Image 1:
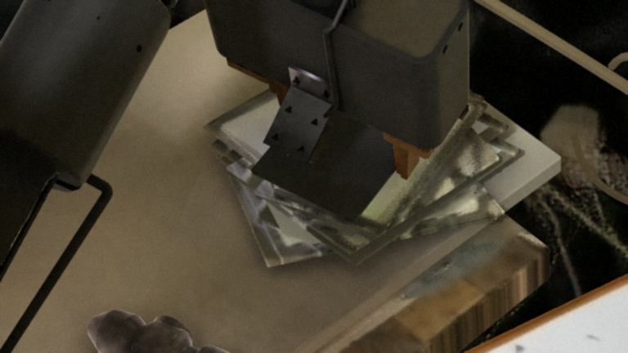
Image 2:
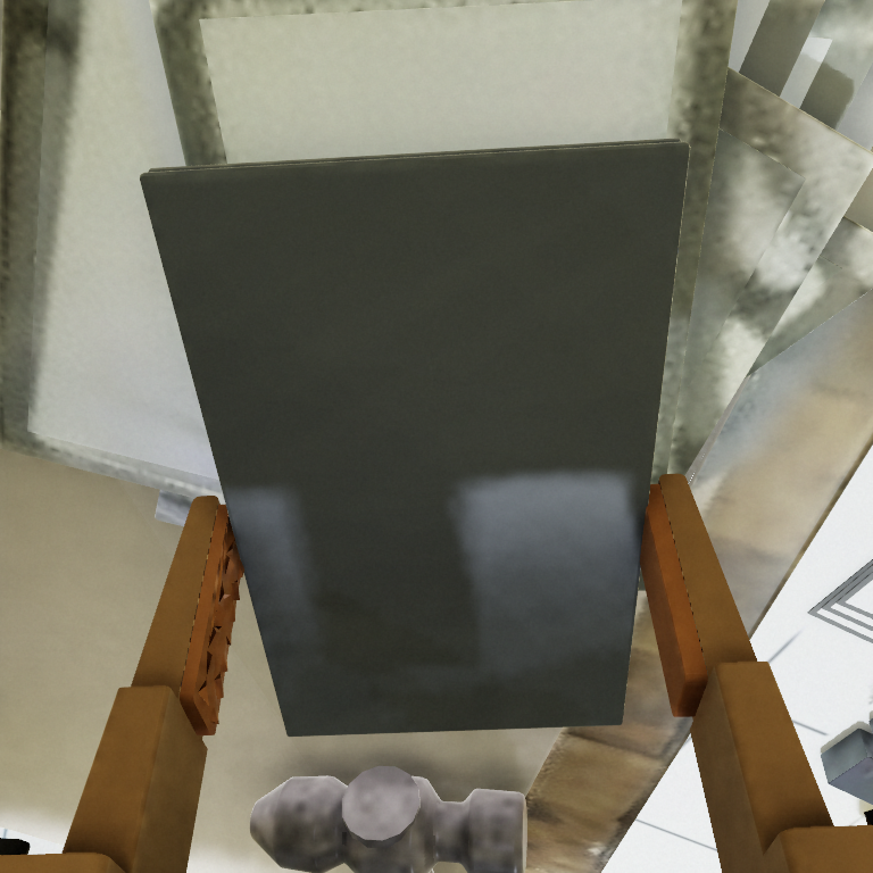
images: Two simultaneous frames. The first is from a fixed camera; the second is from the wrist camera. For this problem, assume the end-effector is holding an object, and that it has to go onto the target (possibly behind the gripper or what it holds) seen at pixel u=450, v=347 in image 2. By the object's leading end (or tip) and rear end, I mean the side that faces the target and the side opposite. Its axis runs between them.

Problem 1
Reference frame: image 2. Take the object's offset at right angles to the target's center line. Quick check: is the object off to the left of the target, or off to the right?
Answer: It's off to the right.
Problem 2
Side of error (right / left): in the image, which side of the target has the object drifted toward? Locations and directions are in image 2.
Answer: Right
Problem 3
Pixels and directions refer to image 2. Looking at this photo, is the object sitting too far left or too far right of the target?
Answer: It's sitting too far right.
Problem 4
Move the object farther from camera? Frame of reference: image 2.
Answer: No
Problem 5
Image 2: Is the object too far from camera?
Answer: Yes
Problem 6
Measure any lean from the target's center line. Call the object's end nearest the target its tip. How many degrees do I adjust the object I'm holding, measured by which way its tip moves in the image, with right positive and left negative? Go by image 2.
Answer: 8°
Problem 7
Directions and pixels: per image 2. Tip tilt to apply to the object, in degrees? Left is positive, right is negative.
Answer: -8°
